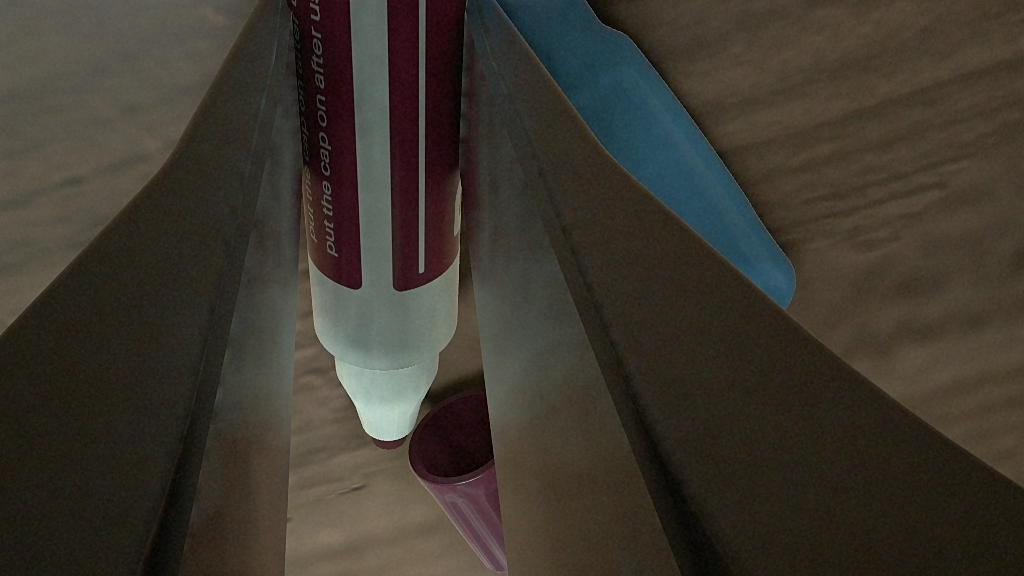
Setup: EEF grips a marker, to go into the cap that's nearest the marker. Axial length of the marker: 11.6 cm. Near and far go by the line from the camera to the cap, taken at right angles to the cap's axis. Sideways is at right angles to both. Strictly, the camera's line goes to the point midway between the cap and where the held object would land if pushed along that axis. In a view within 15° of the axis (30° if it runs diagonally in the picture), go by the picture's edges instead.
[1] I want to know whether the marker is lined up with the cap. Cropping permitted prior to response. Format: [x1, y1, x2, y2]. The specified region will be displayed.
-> [130, 146, 560, 576]
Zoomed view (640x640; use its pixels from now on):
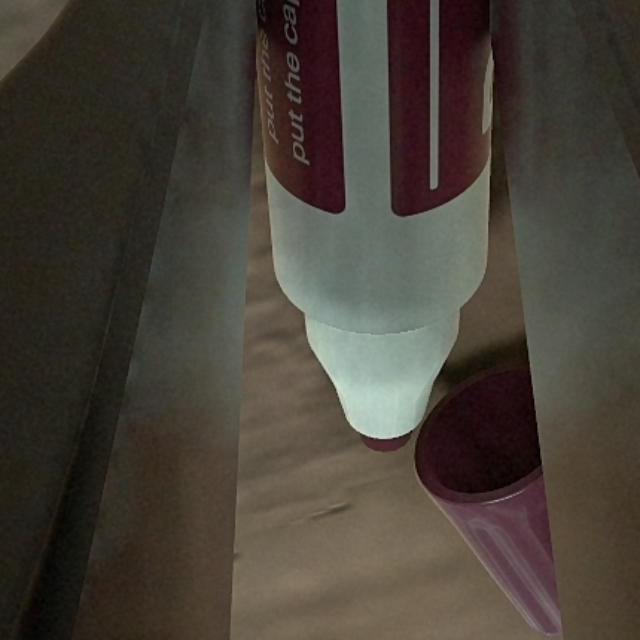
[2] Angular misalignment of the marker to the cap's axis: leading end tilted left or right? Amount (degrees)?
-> Left, 20°
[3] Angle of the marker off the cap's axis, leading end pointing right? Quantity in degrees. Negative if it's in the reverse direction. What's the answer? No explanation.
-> -20
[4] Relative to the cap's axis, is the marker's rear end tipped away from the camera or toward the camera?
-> Toward
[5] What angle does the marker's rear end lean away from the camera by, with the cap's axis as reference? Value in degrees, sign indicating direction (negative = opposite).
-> -15
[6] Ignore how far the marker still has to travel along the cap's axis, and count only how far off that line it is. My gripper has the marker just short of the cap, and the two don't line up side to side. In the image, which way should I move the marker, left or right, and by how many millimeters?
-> Right, 9 mm
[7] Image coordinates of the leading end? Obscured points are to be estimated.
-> [385, 441]
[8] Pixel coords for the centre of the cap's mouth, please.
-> [496, 429]
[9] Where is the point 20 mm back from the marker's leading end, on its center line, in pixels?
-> [382, 291]
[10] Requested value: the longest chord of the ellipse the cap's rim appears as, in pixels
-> 157 px
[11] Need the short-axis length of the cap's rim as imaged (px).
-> 106 px
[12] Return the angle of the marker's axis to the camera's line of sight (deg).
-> 38°
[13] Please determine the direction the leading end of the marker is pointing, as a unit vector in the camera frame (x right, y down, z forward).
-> [-0.06, 0.72, 0.69]
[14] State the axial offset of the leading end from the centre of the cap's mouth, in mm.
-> 3 mm
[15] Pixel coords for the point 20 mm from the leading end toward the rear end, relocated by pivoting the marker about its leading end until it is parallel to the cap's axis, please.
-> [283, 294]
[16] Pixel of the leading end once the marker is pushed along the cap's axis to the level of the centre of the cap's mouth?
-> [398, 459]
